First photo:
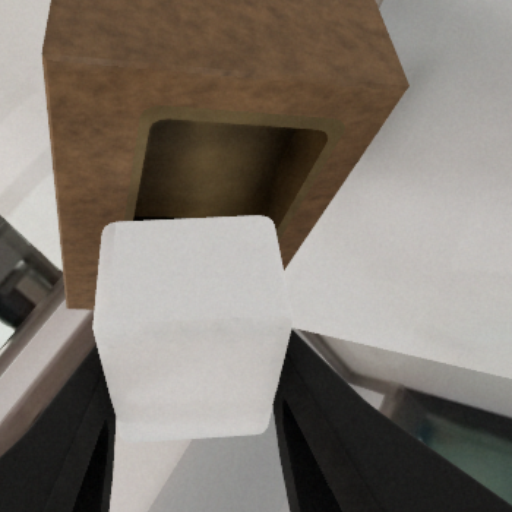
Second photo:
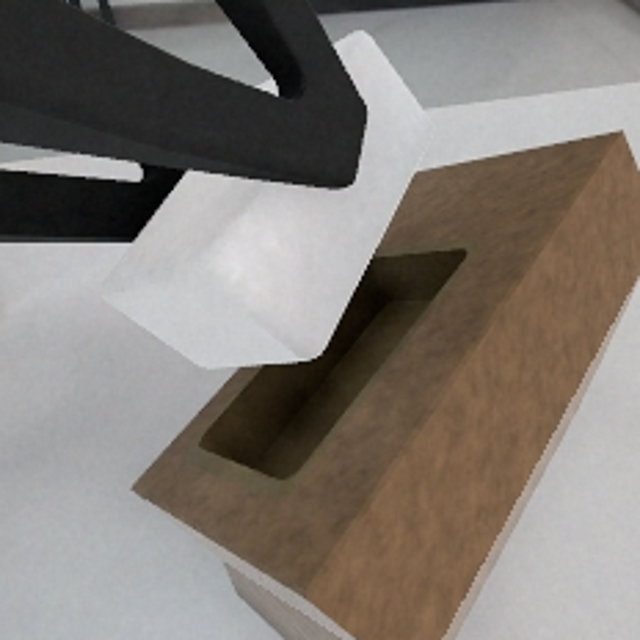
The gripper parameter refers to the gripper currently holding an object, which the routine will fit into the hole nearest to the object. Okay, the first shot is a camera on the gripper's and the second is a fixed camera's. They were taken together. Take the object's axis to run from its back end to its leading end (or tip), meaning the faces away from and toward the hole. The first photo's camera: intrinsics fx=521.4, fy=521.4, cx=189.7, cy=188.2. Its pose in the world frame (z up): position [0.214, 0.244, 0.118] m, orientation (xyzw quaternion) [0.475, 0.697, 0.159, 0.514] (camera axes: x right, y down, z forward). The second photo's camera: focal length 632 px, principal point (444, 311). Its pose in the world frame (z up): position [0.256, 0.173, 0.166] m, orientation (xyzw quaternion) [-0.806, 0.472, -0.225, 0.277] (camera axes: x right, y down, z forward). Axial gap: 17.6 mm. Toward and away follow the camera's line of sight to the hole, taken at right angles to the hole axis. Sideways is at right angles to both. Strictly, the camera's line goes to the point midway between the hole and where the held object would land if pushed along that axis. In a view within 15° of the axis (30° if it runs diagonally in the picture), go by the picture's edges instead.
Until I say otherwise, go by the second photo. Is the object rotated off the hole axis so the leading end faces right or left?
Right
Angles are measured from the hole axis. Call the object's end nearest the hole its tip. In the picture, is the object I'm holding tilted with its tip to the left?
No
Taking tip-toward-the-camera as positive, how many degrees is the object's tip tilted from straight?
-5.3 degrees
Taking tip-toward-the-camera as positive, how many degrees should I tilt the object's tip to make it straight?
5.3 degrees
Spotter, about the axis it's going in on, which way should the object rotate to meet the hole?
Clockwise
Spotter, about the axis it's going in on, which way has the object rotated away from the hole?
Counterclockwise
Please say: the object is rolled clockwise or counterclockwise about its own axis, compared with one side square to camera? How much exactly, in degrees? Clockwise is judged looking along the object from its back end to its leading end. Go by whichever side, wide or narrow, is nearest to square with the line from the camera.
Counterclockwise, 35.7 degrees
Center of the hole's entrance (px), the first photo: (212, 205)
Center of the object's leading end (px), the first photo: (187, 293)
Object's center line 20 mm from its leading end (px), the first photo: (191, 380)
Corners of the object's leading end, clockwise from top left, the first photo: (94, 218), (274, 210), (254, 345), (125, 351)
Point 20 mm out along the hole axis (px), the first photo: (219, 286)
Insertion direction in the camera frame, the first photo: [-0.04, -0.82, 0.57]
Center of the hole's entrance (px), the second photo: (334, 346)
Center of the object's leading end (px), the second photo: (325, 246)
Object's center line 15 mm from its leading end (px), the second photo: (267, 188)
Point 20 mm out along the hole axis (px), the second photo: (270, 270)
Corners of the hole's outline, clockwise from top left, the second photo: (360, 256), (472, 248), (293, 485), (193, 445)
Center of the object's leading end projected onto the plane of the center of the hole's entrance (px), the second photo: (377, 313)
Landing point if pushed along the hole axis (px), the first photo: (184, 225)
